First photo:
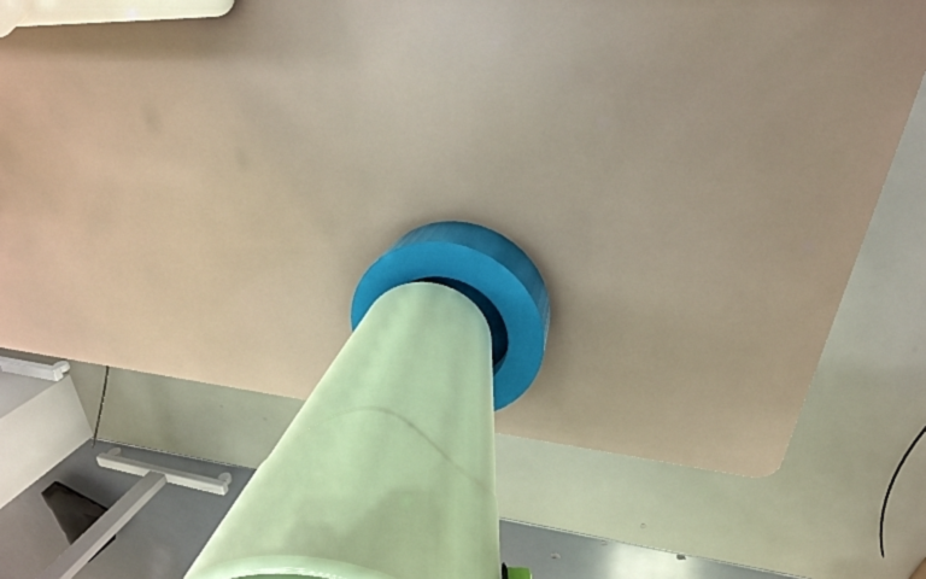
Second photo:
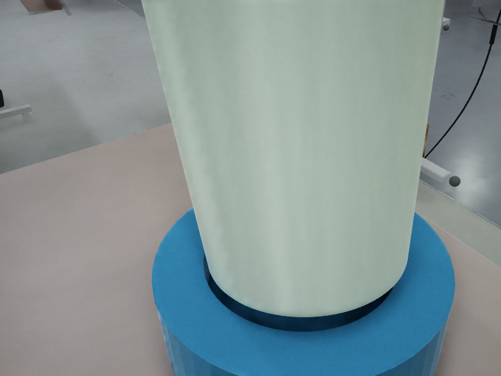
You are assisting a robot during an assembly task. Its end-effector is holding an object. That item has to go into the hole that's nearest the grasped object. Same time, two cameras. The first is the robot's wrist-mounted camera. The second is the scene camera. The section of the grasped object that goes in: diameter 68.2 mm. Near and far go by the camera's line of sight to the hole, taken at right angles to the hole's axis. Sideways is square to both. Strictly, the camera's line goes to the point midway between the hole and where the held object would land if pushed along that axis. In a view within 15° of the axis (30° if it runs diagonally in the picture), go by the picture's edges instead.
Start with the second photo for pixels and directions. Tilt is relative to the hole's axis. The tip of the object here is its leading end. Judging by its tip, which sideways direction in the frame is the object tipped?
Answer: Right

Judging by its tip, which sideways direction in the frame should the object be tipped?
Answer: Left

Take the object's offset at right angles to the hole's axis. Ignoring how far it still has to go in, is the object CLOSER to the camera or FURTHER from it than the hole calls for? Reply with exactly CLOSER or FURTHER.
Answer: CLOSER

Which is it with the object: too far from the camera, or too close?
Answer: Too close to the camera, 6.8 mm.

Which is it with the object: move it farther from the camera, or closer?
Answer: Move it farther from the camera, 6.8 mm.

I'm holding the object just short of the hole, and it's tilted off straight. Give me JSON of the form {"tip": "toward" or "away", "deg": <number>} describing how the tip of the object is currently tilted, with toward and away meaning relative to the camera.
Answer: {"tip": "toward", "deg": 8}

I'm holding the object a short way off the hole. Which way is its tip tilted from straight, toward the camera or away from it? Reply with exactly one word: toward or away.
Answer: toward

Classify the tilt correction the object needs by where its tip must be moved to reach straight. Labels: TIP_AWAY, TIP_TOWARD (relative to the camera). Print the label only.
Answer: TIP_AWAY

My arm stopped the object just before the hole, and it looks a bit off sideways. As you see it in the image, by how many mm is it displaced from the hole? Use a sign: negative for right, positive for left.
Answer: -2.6 mm

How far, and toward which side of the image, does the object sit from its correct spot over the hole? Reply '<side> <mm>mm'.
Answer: right 2.6mm
